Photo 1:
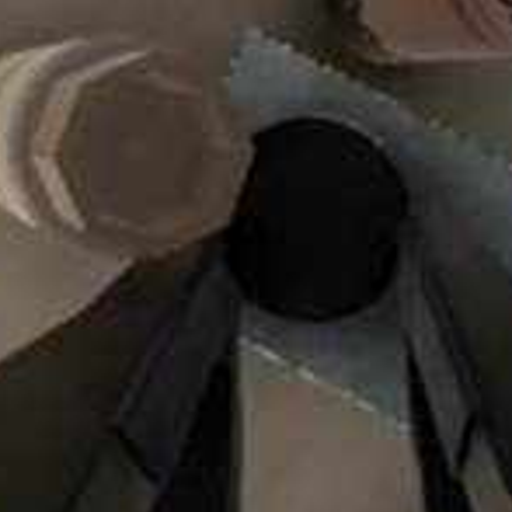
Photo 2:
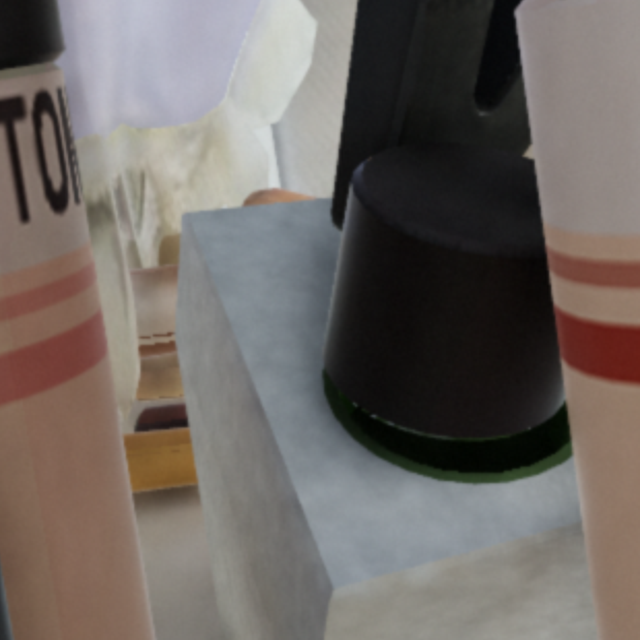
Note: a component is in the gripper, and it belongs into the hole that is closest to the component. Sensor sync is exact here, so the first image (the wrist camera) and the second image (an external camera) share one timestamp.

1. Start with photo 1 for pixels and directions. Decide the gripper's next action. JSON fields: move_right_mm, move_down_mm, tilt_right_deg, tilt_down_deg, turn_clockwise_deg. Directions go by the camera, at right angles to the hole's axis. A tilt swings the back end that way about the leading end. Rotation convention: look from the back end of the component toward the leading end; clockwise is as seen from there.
{"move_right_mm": -0.5, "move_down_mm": 2.2, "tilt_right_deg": -4, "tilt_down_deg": -7, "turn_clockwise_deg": 0}

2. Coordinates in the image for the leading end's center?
(314, 201)

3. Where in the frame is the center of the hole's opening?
(311, 221)

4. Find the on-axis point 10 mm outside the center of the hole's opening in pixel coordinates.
(301, 219)

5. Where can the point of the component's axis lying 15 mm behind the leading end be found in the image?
(309, 215)

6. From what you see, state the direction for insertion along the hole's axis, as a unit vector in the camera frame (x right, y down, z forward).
[0.03, 0.12, 0.99]

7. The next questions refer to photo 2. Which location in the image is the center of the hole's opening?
(464, 379)

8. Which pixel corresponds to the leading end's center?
(445, 371)

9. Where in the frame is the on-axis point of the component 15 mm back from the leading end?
(480, 201)

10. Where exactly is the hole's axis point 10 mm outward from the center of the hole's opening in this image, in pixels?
(483, 280)

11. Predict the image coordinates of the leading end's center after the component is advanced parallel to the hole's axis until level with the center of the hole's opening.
(442, 389)

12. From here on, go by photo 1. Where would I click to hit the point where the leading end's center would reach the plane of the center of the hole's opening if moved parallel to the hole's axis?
(315, 202)

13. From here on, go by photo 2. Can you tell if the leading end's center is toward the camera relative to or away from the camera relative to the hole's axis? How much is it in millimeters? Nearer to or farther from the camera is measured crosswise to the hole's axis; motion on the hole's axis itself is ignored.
Toward, 1.6 mm

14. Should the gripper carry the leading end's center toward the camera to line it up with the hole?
No
